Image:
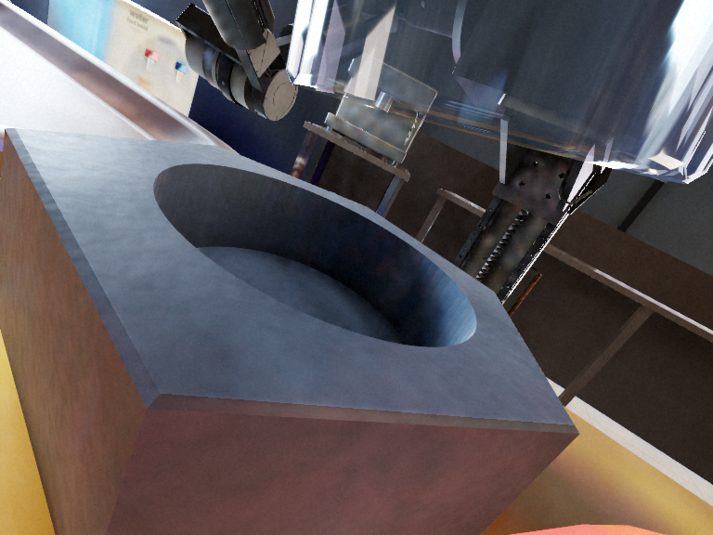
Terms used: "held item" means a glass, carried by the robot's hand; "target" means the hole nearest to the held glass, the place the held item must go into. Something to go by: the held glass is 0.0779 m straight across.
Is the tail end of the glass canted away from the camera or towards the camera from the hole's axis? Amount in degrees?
5° towards

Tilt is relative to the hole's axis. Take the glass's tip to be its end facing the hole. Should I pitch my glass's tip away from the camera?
No.

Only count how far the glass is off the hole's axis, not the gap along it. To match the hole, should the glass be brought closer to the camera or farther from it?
Farther

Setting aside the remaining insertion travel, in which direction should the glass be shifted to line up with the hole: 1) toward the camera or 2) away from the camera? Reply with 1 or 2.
2

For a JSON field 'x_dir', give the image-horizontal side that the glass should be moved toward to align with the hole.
left

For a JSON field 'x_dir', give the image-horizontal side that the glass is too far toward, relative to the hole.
right

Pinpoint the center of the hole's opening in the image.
x=334, y=236

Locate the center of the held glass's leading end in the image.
x=467, y=130

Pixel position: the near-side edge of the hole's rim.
x=273, y=298

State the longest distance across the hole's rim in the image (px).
353

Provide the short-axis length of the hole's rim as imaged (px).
113

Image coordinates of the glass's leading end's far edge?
x=452, y=128

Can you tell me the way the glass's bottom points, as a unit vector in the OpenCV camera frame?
[-0.23, 0.88, 0.41]

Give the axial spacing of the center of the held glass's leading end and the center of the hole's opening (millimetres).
35.5

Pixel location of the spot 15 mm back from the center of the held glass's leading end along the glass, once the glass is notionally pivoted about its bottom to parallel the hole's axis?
x=508, y=57

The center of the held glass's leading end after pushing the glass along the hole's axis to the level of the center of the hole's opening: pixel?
x=389, y=268

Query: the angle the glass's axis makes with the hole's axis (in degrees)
13
